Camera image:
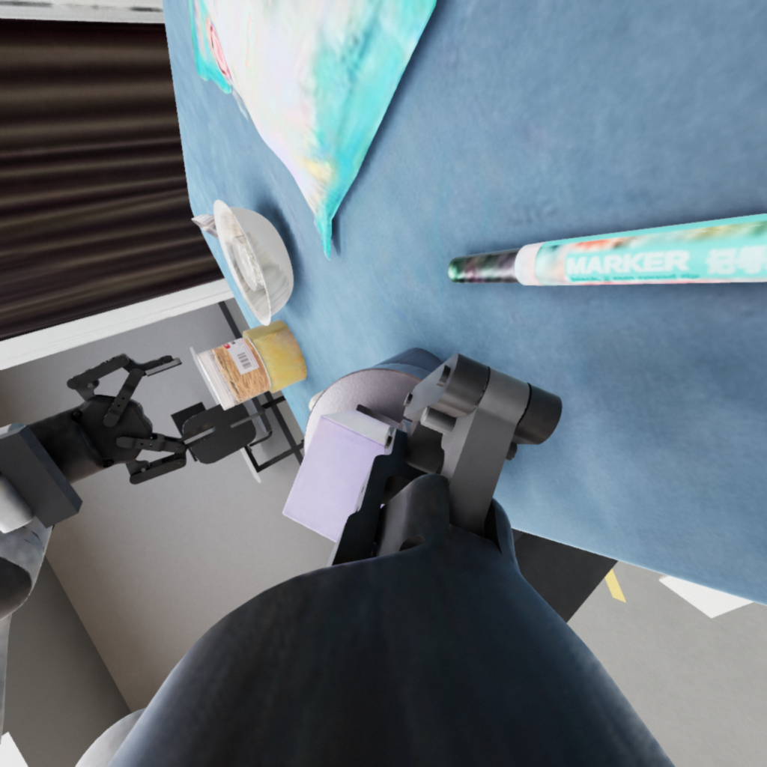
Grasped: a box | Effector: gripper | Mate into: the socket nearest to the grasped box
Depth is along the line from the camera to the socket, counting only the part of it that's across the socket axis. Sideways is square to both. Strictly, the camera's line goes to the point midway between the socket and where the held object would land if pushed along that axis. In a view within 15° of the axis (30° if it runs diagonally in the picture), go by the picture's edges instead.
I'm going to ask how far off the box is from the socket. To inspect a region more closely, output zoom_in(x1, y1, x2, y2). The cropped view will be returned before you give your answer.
zoom_in(300, 390, 500, 590)
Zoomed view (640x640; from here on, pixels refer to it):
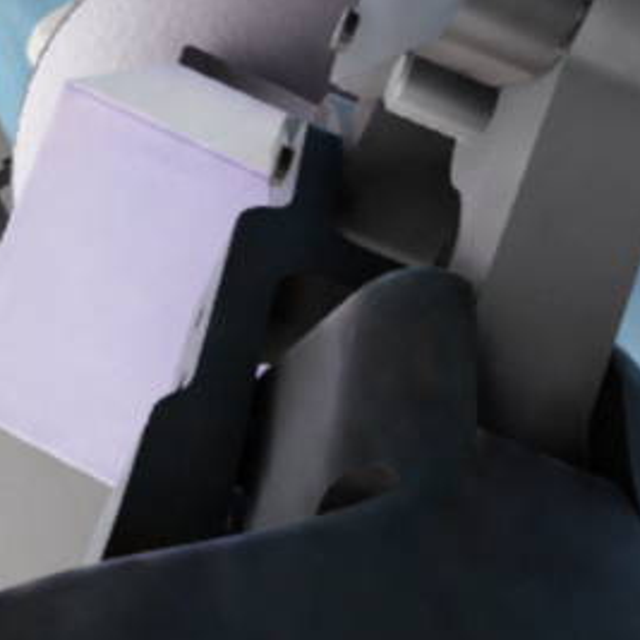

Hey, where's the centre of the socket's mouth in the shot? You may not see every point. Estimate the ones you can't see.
(259, 222)

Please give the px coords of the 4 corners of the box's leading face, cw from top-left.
(171, 59), (419, 172), (308, 431), (70, 306)

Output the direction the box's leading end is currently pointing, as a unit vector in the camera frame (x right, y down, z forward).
[0.23, 0.02, 0.97]

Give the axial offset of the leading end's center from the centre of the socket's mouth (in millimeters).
9 mm

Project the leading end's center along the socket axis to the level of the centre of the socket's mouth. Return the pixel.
(257, 225)

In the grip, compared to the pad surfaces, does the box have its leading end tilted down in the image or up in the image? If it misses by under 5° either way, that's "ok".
ok

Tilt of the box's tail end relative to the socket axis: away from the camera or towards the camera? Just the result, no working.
towards

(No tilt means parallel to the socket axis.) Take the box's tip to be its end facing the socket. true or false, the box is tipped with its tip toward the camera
false

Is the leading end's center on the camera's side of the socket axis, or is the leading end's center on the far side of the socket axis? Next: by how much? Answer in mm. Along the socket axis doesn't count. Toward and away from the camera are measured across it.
far side, 1 mm

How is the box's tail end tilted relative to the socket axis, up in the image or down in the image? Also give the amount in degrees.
up, 1°
